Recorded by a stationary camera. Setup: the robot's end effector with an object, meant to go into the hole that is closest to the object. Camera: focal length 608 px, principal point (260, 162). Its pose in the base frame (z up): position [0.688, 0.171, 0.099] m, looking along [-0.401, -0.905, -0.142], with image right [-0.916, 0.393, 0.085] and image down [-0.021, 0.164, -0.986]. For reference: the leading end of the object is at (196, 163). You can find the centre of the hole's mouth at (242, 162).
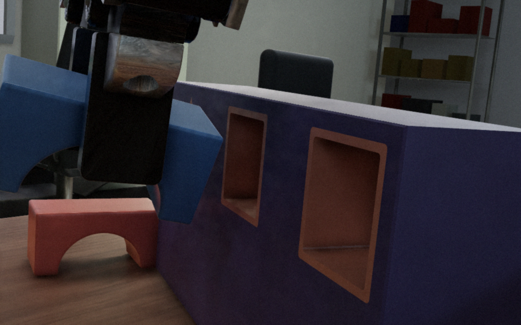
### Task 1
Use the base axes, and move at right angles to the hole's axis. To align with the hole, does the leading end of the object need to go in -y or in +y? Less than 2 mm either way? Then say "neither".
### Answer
neither

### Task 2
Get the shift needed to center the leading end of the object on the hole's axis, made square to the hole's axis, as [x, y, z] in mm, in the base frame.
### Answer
[0.0, -0.1, 0.6]

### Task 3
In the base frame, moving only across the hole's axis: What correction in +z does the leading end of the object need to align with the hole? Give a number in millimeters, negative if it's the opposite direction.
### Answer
+0.6

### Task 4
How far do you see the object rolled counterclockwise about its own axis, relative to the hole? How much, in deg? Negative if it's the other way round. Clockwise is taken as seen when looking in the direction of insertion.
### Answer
-15

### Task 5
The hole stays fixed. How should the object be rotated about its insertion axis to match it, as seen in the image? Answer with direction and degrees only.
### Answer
counterclockwise 15 degrees

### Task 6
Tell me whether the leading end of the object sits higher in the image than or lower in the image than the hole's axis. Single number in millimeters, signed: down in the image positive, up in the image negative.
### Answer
+0.6

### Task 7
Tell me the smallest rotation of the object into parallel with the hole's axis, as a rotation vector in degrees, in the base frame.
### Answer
[0, 12, -1]
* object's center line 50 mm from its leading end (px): (30, 124)
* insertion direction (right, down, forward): [0.92, 0.02, 0.40]

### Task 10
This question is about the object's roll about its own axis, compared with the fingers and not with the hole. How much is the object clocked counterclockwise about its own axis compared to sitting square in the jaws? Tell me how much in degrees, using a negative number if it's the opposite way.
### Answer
-12

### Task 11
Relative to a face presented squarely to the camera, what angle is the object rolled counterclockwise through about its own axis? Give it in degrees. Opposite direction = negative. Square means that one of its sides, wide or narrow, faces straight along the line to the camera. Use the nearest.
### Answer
-21
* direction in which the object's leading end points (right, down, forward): [0.87, 0.22, 0.44]
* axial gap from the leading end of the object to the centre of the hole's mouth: 15.5 mm
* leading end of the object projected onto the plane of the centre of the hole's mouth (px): (242, 164)
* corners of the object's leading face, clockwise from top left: (201, 105), (225, 138), (190, 226), (171, 184)
